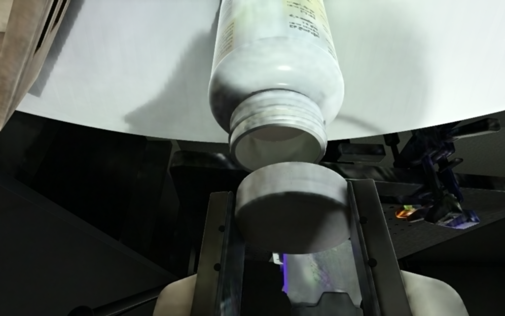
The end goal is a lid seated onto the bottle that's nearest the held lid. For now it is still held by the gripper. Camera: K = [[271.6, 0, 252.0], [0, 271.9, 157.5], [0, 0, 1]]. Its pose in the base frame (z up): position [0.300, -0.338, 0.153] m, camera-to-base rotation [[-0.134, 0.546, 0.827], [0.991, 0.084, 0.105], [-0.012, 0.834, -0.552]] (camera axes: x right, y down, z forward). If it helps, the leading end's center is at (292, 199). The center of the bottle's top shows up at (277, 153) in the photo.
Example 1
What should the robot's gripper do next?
Swing the lid's back end 2° right and 11° to the far side, pivoting on its leading end. Shift the lid 4.4 mm left and 6.5 mm to the near side. Then slide it straight on.
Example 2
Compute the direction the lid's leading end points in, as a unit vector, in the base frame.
[0.17, 0.09, -0.98]
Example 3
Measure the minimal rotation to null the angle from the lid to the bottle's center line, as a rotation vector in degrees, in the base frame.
[-5, 10, 0]
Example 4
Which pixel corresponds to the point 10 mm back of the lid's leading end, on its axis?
(293, 224)
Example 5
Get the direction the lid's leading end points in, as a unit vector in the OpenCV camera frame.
[0.07, -0.72, 0.69]
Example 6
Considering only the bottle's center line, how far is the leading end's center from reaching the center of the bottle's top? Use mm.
15.7 mm
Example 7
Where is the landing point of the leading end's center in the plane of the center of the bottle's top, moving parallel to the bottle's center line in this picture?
(289, 162)
